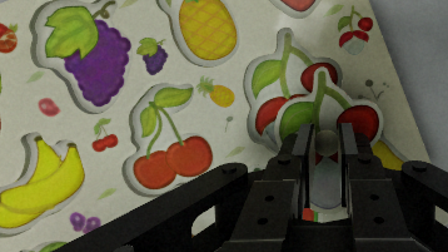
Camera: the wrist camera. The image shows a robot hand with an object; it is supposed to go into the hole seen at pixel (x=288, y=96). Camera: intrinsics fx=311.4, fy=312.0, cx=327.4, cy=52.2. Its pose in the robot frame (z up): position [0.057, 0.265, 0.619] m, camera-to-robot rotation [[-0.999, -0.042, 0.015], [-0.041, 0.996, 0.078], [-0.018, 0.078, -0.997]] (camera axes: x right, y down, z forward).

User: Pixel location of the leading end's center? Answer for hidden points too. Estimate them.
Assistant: (324,140)
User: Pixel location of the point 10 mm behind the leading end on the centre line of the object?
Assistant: (323,148)
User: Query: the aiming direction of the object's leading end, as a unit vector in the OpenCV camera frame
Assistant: [0.01, -0.07, 1.00]
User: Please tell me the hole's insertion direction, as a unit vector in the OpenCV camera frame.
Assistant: [0.02, -0.08, 1.00]
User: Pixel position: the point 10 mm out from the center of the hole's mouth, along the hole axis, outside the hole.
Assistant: (286,100)
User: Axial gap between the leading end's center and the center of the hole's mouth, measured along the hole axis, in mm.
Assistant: Unclear when looking along the axis: roughly 10 to 30 mm. A look from the side would help.
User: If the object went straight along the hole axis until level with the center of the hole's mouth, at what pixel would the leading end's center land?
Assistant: (325,129)
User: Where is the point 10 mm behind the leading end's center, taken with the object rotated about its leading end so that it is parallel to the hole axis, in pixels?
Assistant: (323,148)
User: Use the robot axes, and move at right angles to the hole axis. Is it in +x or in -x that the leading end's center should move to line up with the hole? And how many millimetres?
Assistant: +x, 22.0 mm
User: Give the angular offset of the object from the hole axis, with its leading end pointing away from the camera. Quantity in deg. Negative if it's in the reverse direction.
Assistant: 0
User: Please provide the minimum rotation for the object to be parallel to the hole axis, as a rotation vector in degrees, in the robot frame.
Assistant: [0, 0, 0]
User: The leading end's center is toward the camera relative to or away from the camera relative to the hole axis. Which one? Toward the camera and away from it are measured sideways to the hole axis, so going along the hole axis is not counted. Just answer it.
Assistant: away
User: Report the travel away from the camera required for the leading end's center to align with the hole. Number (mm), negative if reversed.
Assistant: -12.3
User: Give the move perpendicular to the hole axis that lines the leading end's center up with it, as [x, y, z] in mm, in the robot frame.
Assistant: [22.0, -18.6, 0.0]
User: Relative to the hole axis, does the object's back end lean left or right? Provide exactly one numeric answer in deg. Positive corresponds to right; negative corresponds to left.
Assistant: 0
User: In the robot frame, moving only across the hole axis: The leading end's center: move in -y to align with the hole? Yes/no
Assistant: yes
